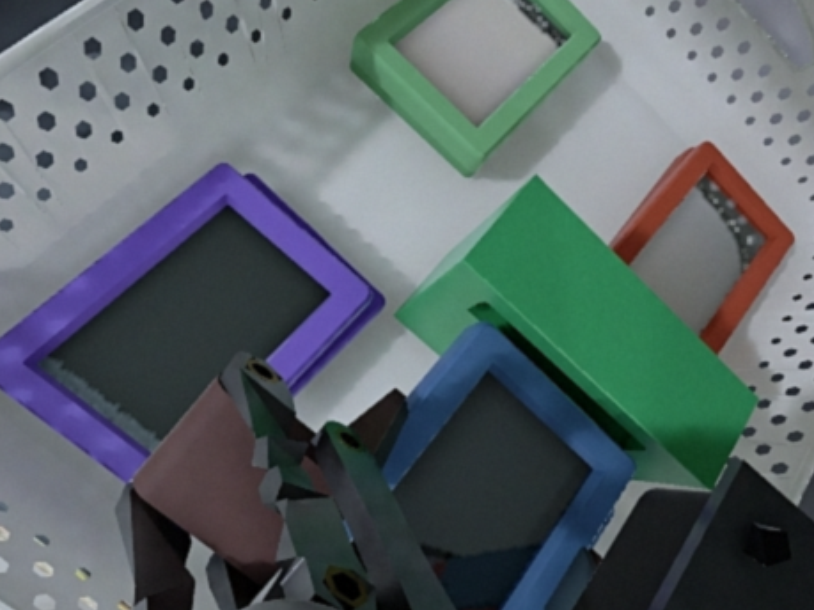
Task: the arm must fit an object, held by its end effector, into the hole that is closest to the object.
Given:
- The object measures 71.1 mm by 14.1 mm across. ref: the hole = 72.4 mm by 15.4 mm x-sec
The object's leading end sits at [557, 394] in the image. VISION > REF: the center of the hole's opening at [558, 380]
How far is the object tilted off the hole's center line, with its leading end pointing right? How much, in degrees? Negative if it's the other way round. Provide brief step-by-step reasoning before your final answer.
Leading end at [557, 394]
50 mm back along its center line: [462, 527]
If it were straight, that would be at [465, 529]
The difference has a component of 3.9 px left
At about 3.51 px/mm, that's 3.9 / 3.51 = 1.1 mm
Its rear end leans asin(1.1 / 50) = 1° that way, so its leading end points right
Answer: 1
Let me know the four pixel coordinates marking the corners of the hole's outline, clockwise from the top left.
[466, 309], [484, 299], [649, 451], [622, 450]
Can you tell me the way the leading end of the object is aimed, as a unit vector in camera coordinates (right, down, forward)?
[0.58, -0.73, 0.37]
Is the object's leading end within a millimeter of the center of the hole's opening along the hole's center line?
no
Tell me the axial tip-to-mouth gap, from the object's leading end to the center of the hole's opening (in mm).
3.4 mm
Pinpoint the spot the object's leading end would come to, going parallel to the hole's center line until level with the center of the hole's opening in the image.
[563, 386]
